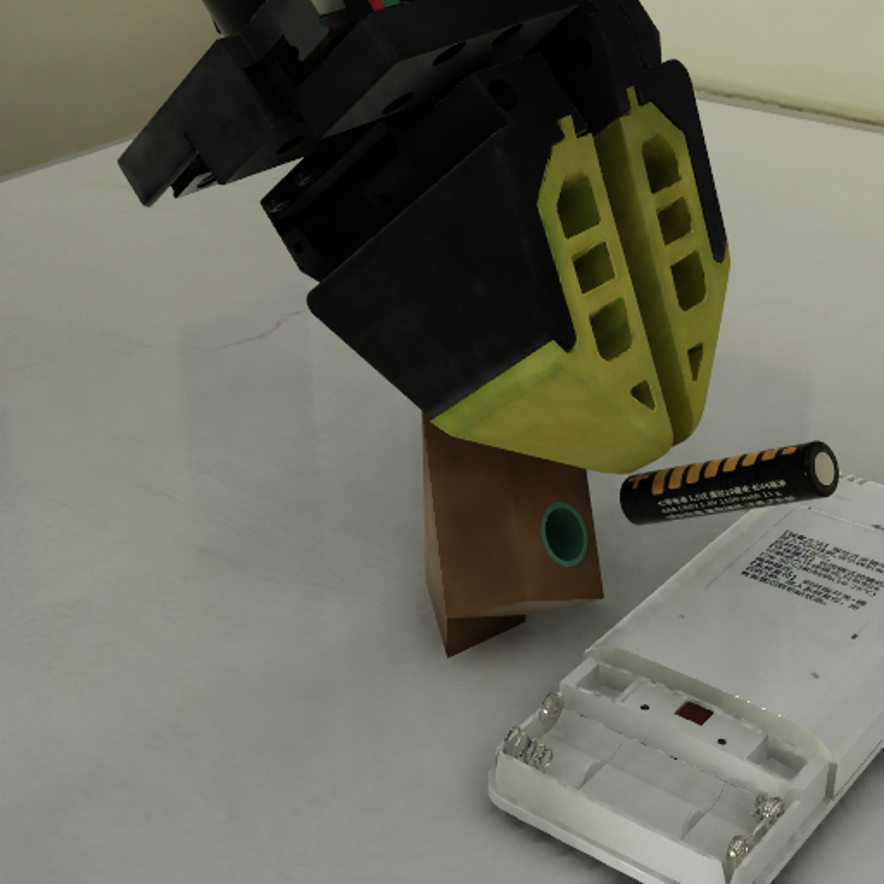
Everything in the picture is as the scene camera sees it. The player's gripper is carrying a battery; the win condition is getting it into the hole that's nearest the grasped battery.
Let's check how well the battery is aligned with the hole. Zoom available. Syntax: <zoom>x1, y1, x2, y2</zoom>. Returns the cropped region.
<zoom>490, 290, 830, 630</zoom>
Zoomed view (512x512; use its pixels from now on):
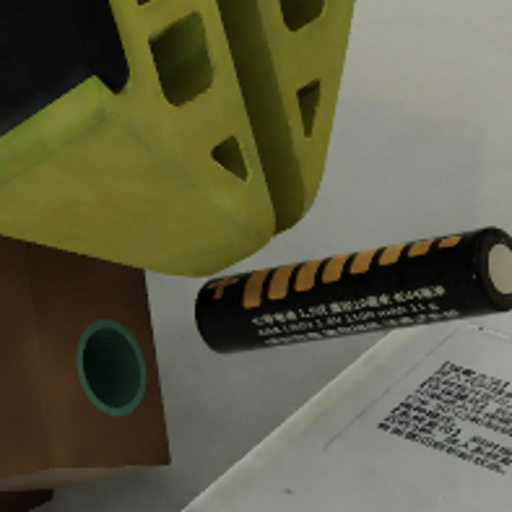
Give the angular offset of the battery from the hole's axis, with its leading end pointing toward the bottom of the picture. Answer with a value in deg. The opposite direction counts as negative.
-4
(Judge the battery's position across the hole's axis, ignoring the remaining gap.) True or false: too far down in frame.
False
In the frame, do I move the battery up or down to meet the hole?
down
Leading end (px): (211, 318)
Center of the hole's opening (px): (111, 367)
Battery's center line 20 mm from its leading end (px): (334, 297)
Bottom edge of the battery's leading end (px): (219, 355)
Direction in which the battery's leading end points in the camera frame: [-0.67, 0.16, 0.72]
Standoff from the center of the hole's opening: 19 mm
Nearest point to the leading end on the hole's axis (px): (217, 340)
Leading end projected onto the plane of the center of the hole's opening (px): (106, 346)
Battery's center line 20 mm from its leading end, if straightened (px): (331, 286)
